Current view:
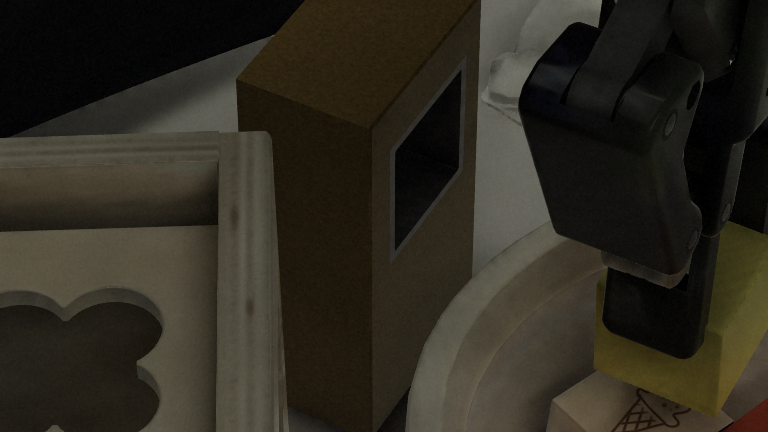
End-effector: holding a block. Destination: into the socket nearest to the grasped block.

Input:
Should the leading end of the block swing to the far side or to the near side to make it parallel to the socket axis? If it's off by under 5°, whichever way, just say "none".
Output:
none
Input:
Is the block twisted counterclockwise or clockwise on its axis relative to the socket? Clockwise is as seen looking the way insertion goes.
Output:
Counterclockwise
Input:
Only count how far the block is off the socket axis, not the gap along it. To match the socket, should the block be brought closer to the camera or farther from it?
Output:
Farther
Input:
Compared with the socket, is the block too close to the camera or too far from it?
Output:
Too close
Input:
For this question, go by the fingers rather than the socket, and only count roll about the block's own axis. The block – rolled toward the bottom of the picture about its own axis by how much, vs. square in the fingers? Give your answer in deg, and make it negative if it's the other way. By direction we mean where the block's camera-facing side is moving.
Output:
10.0
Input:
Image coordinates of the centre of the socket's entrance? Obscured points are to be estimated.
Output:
[428, 160]
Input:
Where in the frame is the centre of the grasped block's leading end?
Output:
[623, 280]
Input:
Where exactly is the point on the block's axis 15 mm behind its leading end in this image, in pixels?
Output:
[685, 304]
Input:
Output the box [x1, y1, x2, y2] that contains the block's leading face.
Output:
[592, 190, 654, 369]
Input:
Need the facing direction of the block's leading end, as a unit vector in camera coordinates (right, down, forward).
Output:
[-0.88, -0.35, 0.34]
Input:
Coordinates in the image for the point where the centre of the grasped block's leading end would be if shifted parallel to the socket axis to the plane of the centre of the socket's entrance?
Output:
[399, 194]
